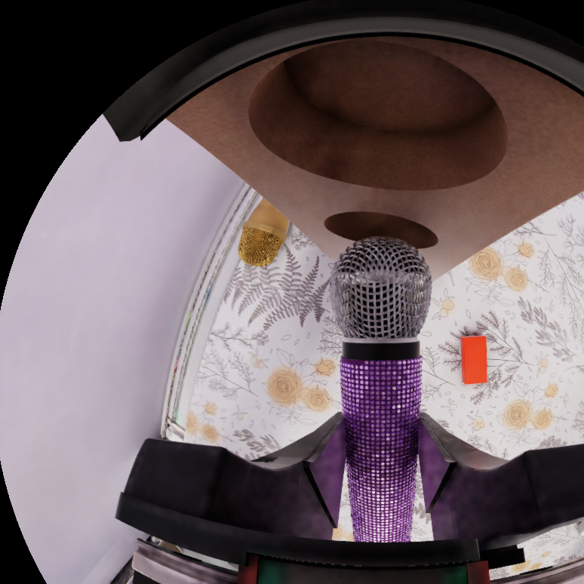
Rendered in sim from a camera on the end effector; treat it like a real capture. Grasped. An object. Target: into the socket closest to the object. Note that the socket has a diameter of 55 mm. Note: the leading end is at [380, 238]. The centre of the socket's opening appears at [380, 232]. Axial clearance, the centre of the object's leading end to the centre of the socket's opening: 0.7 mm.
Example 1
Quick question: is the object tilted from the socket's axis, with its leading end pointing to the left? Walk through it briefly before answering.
Leading end at [380, 238]
50 mm back along its center line: [380, 334]
If it were straight, that would be at [364, 333]
The difference has a component of 15.8 px to the right
At about 1.98 px/mm, that's 15.8 / 1.98 = 8.0 mm
Its rear end leans asin(8.0 / 50) = 9° that way, so its leading end points to the left
So: Yes
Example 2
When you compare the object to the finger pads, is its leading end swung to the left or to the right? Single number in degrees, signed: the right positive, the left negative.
+1
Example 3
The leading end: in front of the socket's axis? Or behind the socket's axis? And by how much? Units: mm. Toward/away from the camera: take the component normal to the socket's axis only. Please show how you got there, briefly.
Leading end at [380, 238], socket at [380, 232]
Gap along the axis ≈ 0.7 mm
Pushed straight in, it lands at [381, 237]
Its miss has a component of 4.3 px away from the viewer
Scale that way ≈ 0.55 px/mm
Offset = 4.3 / 0.55 = 7.8 mm
So: Behind, 7.8 mm
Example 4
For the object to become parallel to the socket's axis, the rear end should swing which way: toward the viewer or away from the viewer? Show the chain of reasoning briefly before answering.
If it were straight, the object would be seen about 74° from end-on
It's seen about 72° from end-on
Its rear end leans 74 - 72 = 2° toward the viewer, so its leading end points away from the viewer
So: Away
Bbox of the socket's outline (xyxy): [323, 211, 438, 248]
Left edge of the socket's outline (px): [324, 225]
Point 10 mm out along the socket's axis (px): [377, 252]
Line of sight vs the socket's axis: 73 degrees
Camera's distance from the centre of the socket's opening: 13.6 cm
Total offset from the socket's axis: 7.8 mm
